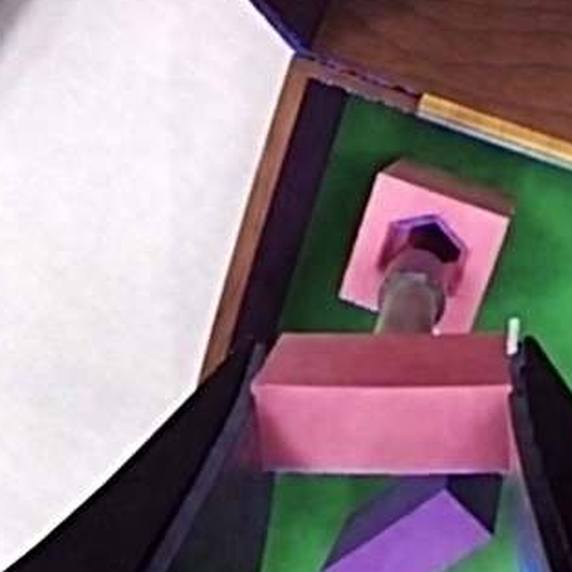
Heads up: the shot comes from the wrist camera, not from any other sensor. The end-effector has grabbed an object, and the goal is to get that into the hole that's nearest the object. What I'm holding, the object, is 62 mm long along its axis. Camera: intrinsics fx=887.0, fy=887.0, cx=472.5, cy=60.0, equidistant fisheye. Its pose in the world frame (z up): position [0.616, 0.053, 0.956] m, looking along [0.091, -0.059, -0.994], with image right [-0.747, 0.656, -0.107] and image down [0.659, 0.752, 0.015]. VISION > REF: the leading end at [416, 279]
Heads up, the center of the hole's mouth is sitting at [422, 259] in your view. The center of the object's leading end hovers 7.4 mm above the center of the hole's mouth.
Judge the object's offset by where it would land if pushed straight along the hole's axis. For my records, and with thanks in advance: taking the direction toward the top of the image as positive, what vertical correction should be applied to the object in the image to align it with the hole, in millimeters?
+1.9 mm

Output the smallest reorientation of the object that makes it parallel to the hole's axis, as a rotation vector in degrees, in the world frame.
[5, 3, 0]

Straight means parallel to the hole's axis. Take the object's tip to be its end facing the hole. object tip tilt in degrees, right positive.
-6

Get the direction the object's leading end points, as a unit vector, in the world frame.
[0.06, -0.09, -0.99]

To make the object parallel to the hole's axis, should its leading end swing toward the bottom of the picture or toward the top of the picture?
down

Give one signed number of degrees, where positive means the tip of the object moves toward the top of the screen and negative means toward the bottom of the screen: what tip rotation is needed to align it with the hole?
-2

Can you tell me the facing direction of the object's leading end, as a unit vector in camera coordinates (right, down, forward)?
[0.00, -0.05, 1.00]

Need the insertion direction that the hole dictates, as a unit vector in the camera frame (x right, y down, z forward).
[0.11, -0.02, 0.99]

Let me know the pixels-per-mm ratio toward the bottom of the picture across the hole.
5.1

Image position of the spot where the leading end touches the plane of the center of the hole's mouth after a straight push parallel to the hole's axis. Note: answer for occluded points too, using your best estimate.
[423, 269]
